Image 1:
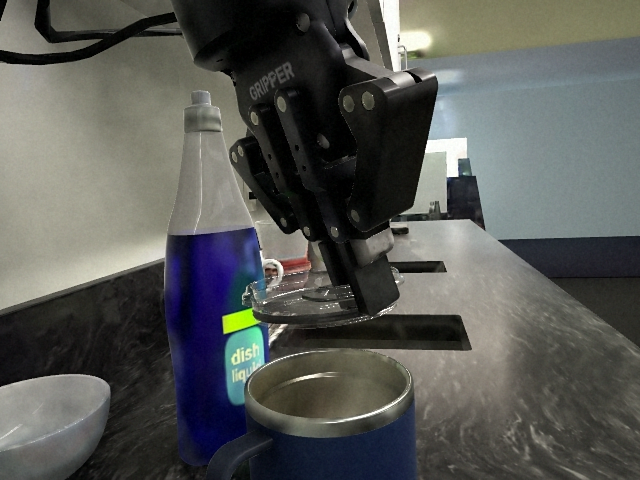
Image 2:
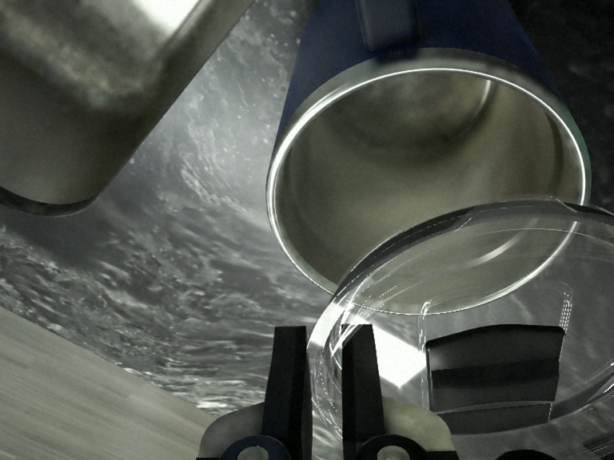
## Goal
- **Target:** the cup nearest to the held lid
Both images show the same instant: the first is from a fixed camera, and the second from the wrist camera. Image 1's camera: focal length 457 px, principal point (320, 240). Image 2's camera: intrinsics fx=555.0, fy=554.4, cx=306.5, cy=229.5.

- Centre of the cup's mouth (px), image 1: (328, 377)
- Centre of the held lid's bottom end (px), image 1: (325, 310)
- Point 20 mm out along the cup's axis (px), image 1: (326, 341)
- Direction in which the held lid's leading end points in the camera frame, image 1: [0.11, 0.99, 0.05]
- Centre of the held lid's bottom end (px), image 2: (485, 324)
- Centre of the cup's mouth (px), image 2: (421, 212)
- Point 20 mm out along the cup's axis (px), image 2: (426, 261)
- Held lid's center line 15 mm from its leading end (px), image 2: (502, 375)
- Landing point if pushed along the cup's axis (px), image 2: (468, 239)
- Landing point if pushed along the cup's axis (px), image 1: (328, 364)

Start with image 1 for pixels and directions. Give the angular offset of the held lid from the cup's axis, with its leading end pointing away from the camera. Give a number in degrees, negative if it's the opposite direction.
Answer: -4

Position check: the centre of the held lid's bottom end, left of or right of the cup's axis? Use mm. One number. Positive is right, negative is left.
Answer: 1

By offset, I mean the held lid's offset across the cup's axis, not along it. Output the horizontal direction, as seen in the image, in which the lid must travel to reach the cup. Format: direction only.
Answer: left

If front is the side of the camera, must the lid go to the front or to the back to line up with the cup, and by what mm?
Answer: To the front, 17 mm.

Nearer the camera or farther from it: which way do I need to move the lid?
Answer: Nearer the camera.

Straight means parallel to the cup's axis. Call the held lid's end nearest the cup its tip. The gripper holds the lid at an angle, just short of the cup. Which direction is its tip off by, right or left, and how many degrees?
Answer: Right, 3 degrees

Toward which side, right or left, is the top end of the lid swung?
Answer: left
